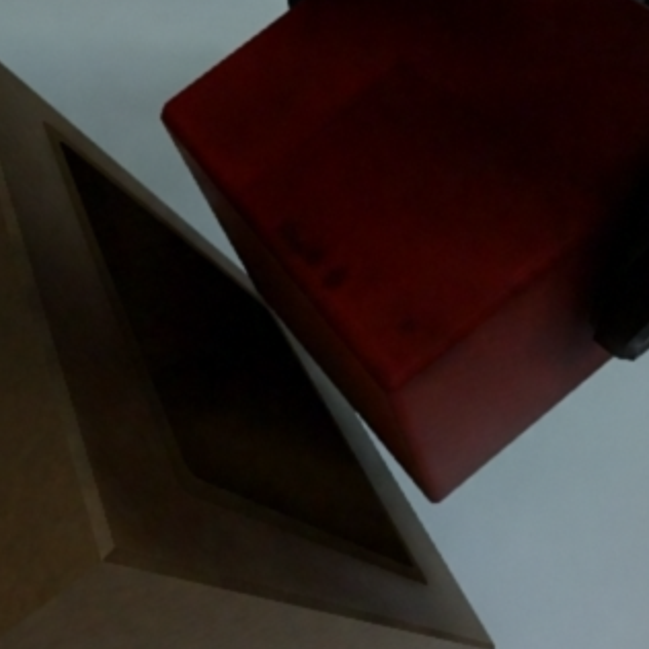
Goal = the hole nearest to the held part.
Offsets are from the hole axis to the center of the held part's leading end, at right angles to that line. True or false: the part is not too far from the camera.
False
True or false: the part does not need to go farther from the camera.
True
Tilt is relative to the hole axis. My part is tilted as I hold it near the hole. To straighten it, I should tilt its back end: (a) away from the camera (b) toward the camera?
b
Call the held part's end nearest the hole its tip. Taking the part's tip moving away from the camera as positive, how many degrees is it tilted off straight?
-13°
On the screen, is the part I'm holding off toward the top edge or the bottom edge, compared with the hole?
bottom
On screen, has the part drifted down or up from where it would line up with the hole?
Down
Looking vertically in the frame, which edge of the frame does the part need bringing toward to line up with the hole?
The top edge
